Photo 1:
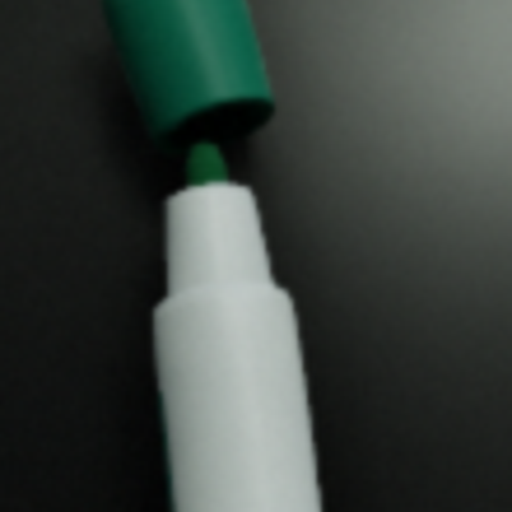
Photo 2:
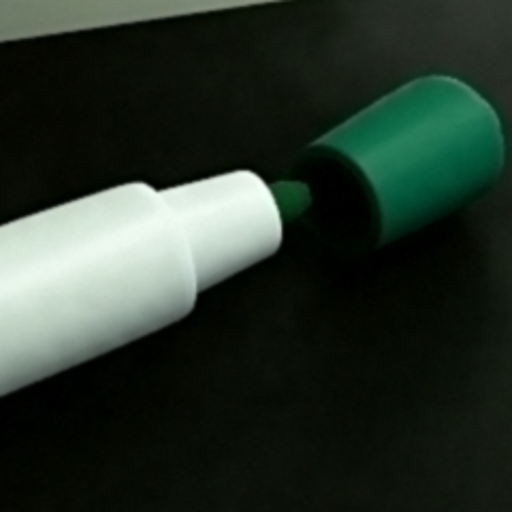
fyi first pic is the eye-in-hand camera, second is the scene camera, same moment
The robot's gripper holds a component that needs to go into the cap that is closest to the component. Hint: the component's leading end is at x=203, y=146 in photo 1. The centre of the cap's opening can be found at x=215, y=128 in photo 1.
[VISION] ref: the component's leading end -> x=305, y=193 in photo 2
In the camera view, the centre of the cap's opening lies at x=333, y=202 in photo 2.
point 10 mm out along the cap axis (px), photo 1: x=236, y=198
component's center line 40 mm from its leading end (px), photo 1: x=239, y=456
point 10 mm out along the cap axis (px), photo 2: x=275, y=235
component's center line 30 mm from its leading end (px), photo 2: x=92, y=275
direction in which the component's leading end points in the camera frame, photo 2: [0.86, -0.34, 0.39]
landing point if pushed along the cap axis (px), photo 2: x=319, y=185
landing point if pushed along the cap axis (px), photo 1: x=197, y=129
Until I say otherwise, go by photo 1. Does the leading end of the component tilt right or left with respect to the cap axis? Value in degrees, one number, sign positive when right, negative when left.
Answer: 9
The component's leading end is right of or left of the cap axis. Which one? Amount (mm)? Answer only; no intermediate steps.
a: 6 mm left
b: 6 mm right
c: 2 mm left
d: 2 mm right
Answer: c
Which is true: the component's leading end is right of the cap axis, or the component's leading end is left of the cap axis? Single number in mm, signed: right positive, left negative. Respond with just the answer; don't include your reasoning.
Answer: -2
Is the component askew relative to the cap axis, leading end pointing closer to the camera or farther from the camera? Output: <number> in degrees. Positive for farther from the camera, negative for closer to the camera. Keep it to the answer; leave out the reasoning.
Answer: 2
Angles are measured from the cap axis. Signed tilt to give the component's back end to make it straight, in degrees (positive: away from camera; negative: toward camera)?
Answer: +2°
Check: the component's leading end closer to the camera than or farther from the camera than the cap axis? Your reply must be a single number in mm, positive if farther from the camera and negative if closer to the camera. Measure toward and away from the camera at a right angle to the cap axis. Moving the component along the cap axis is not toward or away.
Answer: -2
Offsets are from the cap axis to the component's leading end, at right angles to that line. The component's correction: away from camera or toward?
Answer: Away from the camera.
